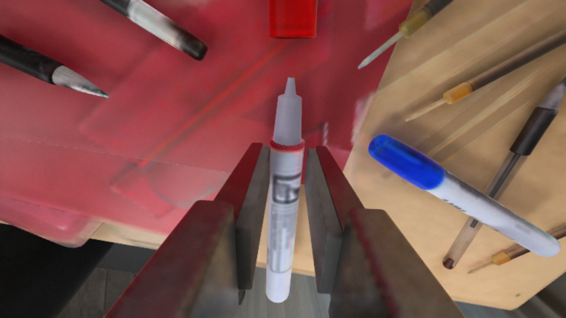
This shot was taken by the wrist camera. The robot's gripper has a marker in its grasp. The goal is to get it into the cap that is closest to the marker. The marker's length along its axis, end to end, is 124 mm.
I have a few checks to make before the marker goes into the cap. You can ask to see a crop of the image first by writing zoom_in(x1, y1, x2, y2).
zoom_in(210, 20, 380, 190)
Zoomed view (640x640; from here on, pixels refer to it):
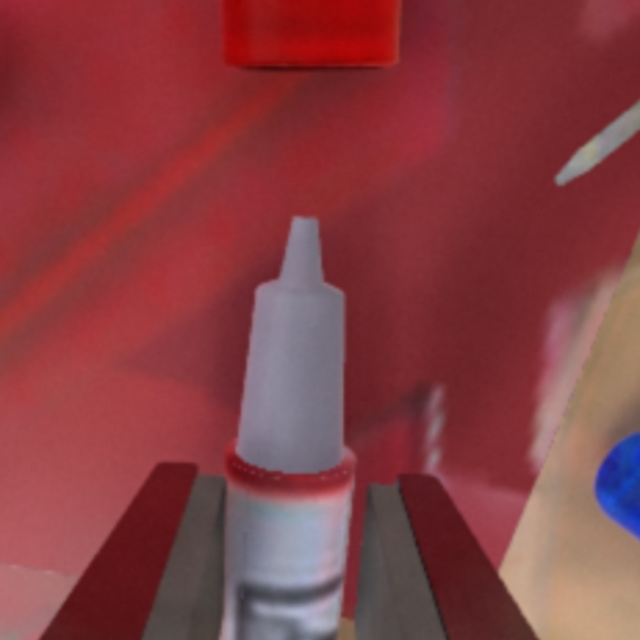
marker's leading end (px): [305, 218]
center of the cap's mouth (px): [309, 68]
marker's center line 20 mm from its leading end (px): [290, 414]
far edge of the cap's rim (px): [309, 70]
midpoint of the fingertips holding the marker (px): [292, 552]
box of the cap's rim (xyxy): [235, 65, 383, 70]
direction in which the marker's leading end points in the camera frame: [0.06, -0.90, -0.43]
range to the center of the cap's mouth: 8.7 cm
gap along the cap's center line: 12.8 mm
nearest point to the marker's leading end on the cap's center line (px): [307, 215]
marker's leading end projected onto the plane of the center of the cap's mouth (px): [307, 67]
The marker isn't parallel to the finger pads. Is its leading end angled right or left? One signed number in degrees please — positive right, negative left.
1.2
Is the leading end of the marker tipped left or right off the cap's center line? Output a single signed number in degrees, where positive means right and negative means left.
3.9
